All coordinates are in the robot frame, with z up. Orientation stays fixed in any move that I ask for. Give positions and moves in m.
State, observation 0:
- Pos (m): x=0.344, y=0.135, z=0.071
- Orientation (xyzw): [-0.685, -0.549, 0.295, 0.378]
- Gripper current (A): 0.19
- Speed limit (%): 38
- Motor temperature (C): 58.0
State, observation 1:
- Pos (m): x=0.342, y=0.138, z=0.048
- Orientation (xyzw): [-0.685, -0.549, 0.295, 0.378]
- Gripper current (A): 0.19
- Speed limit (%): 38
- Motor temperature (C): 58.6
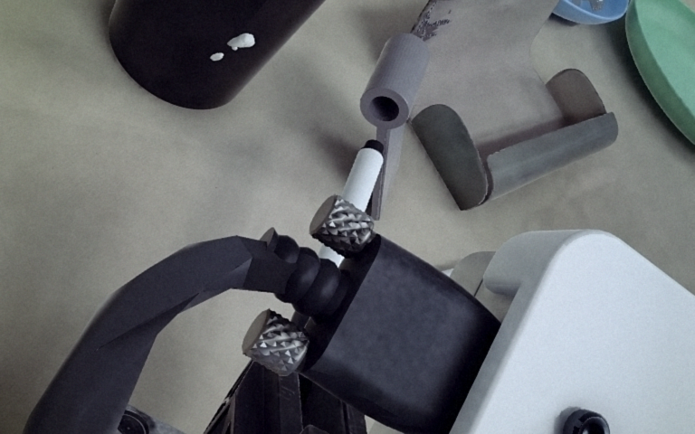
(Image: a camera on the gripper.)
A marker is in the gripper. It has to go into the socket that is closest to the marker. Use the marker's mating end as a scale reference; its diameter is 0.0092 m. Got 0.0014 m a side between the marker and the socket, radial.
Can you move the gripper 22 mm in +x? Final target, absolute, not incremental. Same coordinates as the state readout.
x=0.364, y=0.138, z=0.048
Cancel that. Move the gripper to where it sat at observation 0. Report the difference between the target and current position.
x=0.002, y=-0.003, z=0.023
